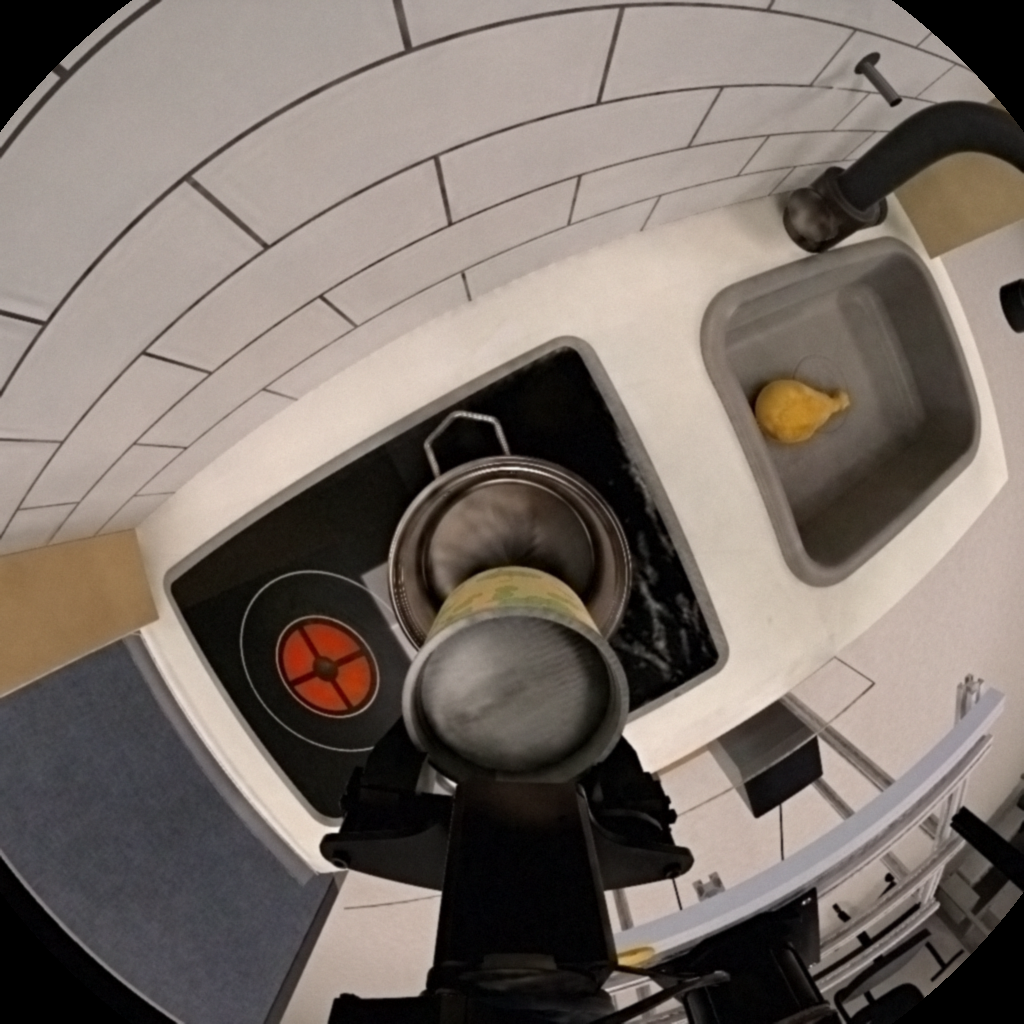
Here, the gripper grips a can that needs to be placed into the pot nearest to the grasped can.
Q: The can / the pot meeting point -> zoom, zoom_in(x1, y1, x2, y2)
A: zoom_in(280, 320, 870, 910)
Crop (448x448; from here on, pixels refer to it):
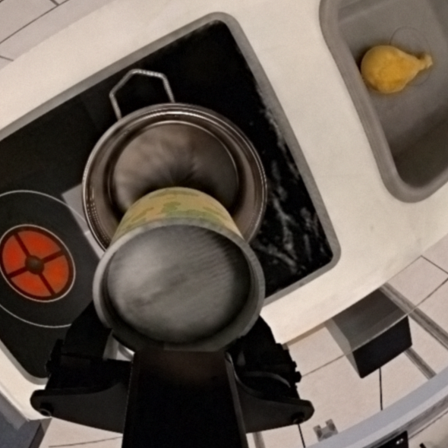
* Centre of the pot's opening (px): (174, 199)
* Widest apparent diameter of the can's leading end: 121 px
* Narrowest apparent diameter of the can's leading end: 110 px
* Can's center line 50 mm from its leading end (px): (179, 293)
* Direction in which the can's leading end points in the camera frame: [-0.01, -0.09, 1.00]
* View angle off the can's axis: 22°
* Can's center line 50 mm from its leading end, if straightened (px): (178, 294)
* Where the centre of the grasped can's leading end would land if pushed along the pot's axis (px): (177, 244)
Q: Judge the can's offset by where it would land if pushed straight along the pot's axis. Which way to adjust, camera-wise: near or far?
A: Near.
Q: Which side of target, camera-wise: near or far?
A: Far.
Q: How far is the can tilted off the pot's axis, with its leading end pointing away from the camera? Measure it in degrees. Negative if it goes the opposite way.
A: 1
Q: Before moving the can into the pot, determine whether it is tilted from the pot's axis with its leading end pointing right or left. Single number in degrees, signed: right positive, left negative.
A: 0
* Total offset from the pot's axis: 2.53 cm
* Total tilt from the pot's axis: 1°
